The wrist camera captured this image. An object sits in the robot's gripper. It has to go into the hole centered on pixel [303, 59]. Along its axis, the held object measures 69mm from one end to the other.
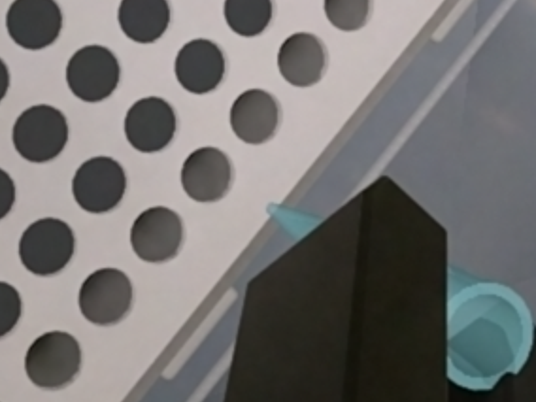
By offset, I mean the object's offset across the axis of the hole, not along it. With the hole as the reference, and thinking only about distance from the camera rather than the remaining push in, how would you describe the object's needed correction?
Further from the camera
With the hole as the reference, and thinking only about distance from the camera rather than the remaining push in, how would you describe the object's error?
Closer to the camera than the target
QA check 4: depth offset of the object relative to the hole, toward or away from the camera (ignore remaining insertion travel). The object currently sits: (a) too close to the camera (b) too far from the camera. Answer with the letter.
a
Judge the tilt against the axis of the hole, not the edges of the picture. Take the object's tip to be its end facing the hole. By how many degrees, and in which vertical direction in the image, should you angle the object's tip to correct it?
3° down
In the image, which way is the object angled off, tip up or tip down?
Tip up
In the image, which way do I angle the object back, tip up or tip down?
Tip down
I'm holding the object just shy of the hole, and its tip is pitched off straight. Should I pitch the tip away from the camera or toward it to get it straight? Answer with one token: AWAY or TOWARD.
TOWARD
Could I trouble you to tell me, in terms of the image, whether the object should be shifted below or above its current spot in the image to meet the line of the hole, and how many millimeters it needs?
Above, 20.4 mm
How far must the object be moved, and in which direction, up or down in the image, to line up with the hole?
20.4 mm up
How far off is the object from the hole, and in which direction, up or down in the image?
20.4 mm down
